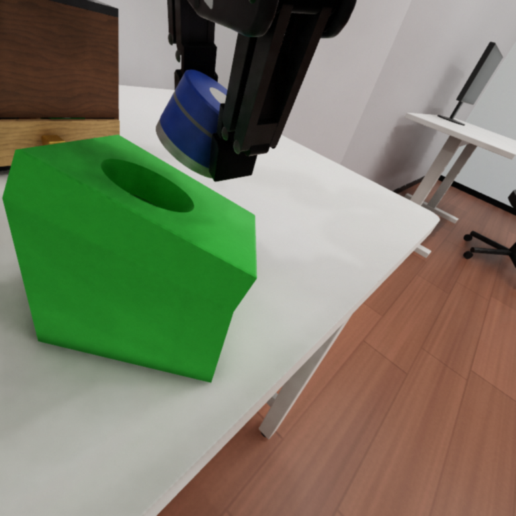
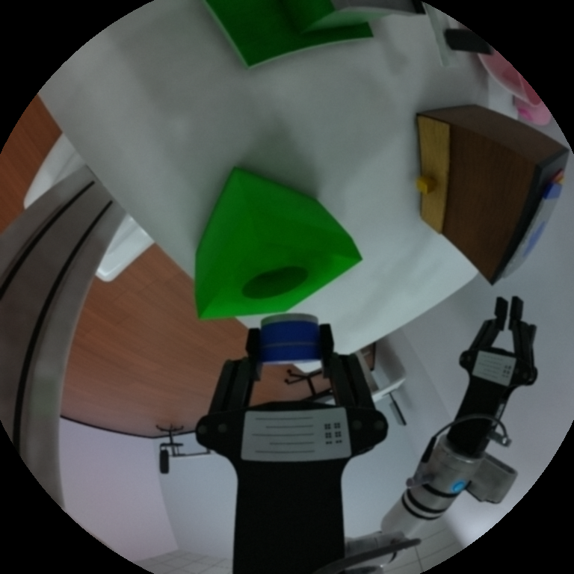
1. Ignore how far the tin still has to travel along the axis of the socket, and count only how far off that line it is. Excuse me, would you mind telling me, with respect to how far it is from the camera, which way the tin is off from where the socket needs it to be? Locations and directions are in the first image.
Too far from the camera
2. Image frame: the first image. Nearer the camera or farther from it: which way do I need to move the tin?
Nearer the camera.
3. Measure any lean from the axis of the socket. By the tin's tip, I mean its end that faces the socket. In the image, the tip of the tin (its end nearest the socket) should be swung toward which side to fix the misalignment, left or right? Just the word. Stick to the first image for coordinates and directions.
right
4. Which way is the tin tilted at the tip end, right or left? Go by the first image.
Left
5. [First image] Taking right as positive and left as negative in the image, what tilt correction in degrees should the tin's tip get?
6°
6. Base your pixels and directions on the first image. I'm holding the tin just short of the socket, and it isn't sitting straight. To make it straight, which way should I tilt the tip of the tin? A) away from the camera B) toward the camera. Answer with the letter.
B
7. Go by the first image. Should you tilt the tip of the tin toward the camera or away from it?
toward
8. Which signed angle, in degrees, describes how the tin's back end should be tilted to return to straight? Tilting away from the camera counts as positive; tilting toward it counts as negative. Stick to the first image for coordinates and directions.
+14°
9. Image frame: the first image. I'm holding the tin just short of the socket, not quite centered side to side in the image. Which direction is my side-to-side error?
Rightward.
